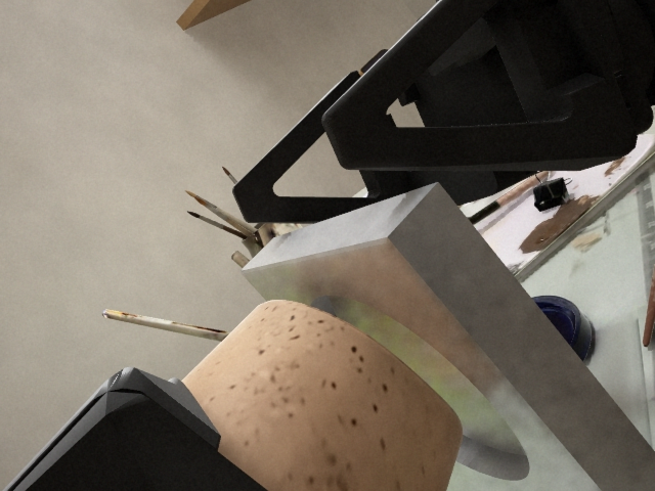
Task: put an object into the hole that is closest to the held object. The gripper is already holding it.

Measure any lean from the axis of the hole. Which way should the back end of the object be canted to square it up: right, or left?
It should be canted left.

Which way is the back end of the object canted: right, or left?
It's canted right.

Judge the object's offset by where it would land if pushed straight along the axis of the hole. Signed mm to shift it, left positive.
-17 mm
